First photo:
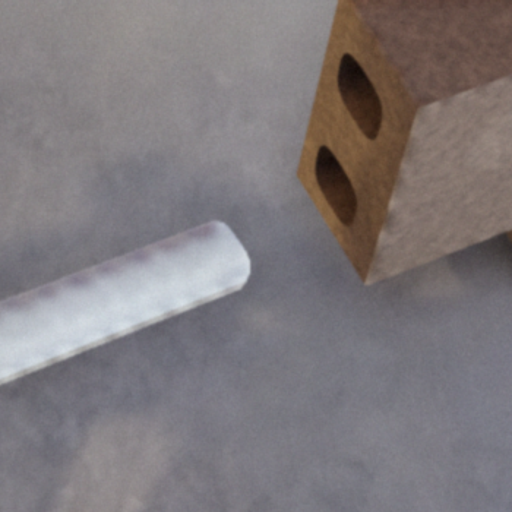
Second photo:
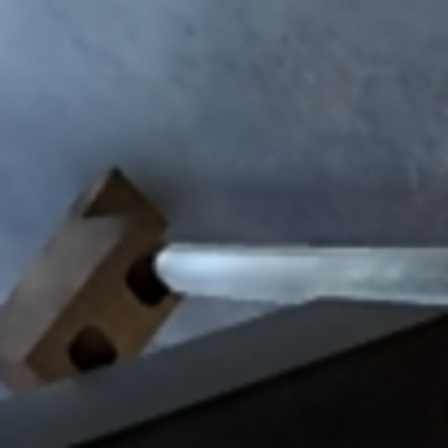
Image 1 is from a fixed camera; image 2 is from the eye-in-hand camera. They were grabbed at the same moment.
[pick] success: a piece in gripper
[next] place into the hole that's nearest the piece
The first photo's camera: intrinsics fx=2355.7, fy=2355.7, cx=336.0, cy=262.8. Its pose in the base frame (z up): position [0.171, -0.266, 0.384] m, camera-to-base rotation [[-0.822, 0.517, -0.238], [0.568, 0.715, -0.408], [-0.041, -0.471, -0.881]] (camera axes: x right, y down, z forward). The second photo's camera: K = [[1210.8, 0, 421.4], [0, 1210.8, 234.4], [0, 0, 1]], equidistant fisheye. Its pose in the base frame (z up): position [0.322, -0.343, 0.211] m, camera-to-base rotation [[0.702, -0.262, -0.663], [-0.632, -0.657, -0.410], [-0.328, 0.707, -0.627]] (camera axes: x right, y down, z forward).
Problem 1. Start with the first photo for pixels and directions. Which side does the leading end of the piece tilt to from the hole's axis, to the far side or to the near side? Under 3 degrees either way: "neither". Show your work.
Leading end at [233, 252]
30 mm back along its center line: [68, 319]
If it were straight, that would be at [58, 317]
The difference has a component of 7.0 px to the near side
At about 1.8 px/mm, that's 7.0 / 1.8 = 3.9 mm
Its rear end leans asin(3.9 / 30) = 7° that way, so its leading end points to the far side
Final answer: Far side
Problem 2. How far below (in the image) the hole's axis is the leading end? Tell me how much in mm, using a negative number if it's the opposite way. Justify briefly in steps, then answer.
Leading end at [233, 252], hole at [335, 186]
Gap along the axis ≈ 21.8 mm
Pushed straight in, it lands at [353, 207]
Its miss has a component of 26.0 px toward the bottom of the picture
Scale that way ≈ 6.24 px/mm
Offset = 26.0 / 6.24 = 4.2 mm
Final answer: 4.2
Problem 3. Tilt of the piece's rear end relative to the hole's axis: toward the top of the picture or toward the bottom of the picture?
Down
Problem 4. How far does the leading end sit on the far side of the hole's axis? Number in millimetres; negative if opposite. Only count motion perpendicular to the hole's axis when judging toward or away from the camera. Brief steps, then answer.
The first photo: leading end at [233, 252], hole at [335, 186]
The second photo: leading end at [175, 268], hole at [148, 280]
Let g be the gap along the axis, d the offset away from the first photo's camera, and s the offset downward in the first photo
s ≈ 4.2 mm
In the first photo it looks 18.5 mm out along the axis: 0.92 g + 0.39 d = 18.5
In the second photo it looks 6.3 mm out along the axis: 0.49 g + 0.82 d - 0.27 s = 6.3
Solving: g = 21.8 mm, d = -4.0 mm
Final answer: -4.0
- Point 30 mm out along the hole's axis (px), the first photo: [169, 247]
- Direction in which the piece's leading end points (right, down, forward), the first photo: [0.80, -0.34, 0.49]
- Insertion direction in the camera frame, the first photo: [0.87, -0.33, 0.38]
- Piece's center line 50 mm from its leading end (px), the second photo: [276, 269]
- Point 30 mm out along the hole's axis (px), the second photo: [213, 280]
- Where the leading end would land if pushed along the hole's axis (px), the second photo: [131, 270]
